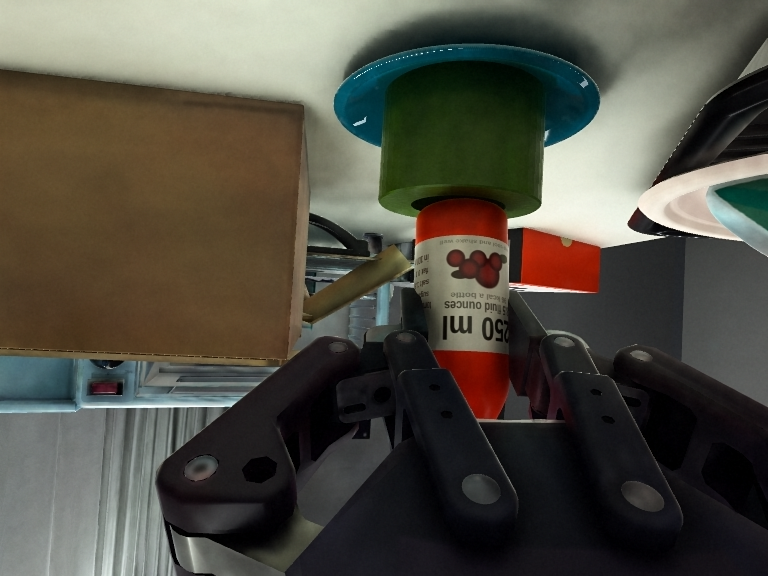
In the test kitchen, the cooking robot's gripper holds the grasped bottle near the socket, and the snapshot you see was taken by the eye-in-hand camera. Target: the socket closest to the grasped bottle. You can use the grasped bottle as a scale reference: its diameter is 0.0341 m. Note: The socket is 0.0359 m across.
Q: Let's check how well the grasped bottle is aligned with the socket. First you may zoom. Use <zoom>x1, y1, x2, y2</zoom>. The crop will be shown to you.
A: <zoom>300, 140, 620, 460</zoom>
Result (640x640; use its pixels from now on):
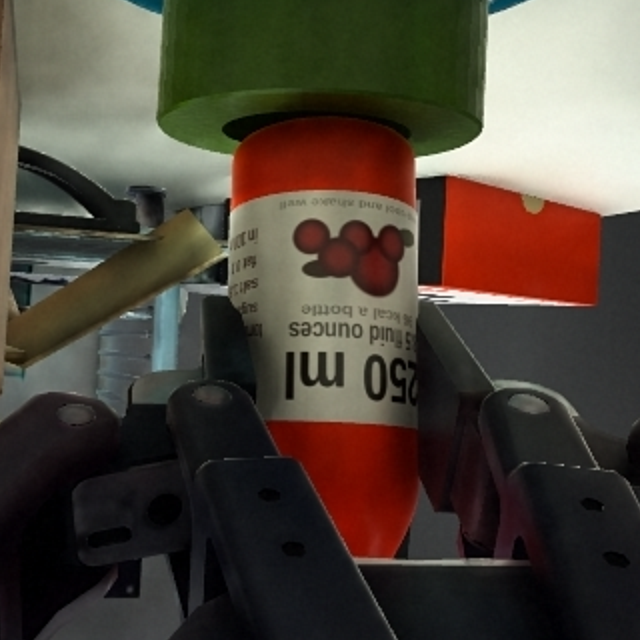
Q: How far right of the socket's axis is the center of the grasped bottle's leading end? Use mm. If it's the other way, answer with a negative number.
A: 1.5
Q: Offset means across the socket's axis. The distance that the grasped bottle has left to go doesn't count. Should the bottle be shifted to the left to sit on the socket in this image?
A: Yes
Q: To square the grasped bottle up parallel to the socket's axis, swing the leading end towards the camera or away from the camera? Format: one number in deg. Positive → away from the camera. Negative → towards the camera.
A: -10
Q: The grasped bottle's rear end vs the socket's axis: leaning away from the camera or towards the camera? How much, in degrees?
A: 10° towards
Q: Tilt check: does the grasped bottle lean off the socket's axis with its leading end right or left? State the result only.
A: left
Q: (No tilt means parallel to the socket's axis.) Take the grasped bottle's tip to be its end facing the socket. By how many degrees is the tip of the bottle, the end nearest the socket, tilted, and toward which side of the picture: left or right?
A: 2° to the left
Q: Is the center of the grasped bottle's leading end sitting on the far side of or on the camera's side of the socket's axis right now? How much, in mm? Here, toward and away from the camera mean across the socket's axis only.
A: 3.5 mm to the camera's side
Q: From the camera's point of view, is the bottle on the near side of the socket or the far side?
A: The near side.
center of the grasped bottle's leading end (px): (322, 145)
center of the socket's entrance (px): (315, 133)
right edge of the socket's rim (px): (411, 135)
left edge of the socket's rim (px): (222, 131)
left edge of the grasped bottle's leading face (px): (237, 146)
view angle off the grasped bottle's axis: 69°
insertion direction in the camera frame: [0.06, -1.00, 0.03]
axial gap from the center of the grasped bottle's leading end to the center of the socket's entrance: 2.9 mm
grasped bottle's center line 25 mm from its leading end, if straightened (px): (315, 277)
